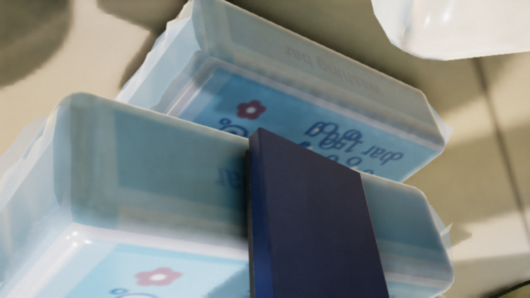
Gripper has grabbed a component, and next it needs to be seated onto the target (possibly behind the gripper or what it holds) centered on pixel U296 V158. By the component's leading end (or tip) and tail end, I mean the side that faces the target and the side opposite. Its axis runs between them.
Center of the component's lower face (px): (220,198)
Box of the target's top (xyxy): [123, 59, 448, 222]
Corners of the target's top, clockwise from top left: (210,59), (448,151), (352,222), (123,166)
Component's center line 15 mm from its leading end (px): (230,255)
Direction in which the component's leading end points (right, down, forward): [-0.18, -0.82, 0.55]
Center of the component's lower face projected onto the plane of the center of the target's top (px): (206,106)
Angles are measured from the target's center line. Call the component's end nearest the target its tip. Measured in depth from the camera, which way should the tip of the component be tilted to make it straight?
Away from the camera
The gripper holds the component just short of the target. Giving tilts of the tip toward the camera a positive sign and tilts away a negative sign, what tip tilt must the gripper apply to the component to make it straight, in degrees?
-3°
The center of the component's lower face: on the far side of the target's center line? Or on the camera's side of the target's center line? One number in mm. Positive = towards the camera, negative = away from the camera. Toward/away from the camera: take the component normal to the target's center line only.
33
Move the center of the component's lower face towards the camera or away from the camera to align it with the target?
Away
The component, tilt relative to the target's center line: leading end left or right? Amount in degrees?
0 deg
